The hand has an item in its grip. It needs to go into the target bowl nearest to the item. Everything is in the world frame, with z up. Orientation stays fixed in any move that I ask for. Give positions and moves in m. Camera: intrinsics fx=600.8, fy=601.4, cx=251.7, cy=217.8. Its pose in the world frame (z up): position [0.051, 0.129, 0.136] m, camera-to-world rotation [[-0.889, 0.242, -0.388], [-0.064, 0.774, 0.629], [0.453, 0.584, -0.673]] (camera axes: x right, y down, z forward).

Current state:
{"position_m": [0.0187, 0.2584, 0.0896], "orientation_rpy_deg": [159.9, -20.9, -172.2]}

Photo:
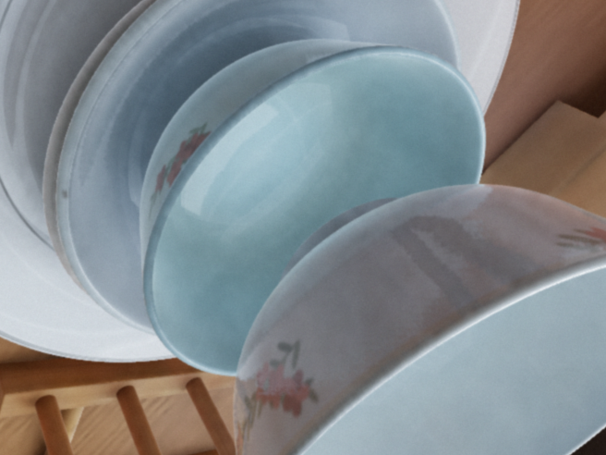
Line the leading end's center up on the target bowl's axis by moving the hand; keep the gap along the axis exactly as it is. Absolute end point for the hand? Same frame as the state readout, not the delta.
[0.0212, 0.2546, 0.0896]

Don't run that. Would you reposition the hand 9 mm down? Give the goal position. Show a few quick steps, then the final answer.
Now at [0.0187, 0.2584, 0.0896]
Move by [0.0000, 0.0000, -0.0090]
x: 0.0187 + 0.0000 = 0.0187
y: 0.2584 + 0.0000 = 0.2584
z: 0.0896 - 0.0090 = 0.0806
Answer: [0.0187, 0.2584, 0.0806]

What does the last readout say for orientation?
[159.9, -20.9, -172.2]
